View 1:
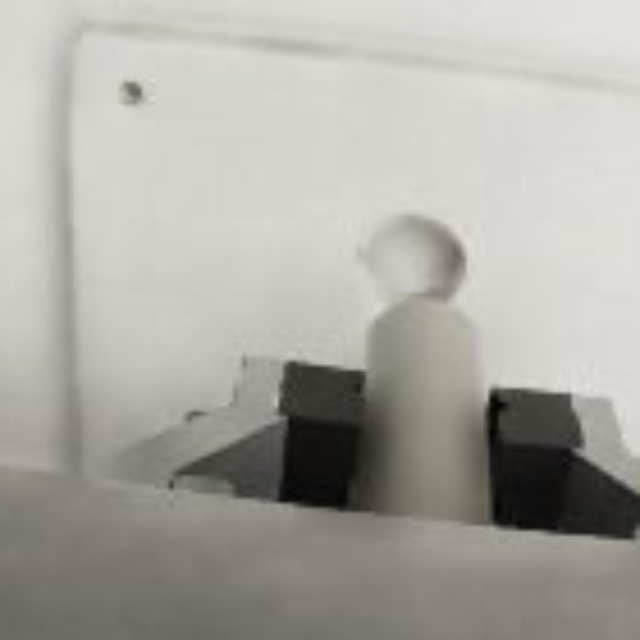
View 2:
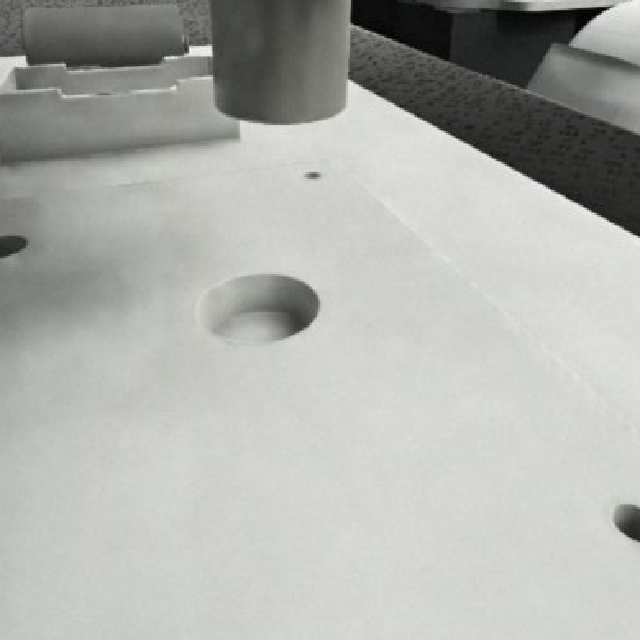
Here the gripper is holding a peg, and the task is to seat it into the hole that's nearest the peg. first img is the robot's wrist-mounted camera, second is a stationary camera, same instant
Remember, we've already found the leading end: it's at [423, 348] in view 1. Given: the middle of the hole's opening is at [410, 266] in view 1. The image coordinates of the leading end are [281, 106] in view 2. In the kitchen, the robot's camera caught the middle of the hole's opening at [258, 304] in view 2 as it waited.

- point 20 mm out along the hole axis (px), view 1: [405, 332]
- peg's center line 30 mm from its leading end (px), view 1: [420, 484]
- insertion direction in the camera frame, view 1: [0.04, -0.50, 0.87]
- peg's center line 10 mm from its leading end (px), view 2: [280, 23]
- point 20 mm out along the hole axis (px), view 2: [252, 174]
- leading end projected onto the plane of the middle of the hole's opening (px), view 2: [286, 308]
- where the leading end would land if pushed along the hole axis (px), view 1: [428, 248]
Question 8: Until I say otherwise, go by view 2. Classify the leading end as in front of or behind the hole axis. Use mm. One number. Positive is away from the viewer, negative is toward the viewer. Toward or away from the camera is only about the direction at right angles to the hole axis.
-1.4
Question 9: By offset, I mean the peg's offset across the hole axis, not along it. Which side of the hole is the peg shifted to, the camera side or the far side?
The camera side, 1.4 mm.
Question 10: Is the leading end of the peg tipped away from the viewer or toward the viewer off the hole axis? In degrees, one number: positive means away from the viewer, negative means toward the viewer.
0.5
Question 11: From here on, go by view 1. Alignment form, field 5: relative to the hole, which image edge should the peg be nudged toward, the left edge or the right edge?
Left edge
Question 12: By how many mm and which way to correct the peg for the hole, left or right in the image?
2.6 mm left
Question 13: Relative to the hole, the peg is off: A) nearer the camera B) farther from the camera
A
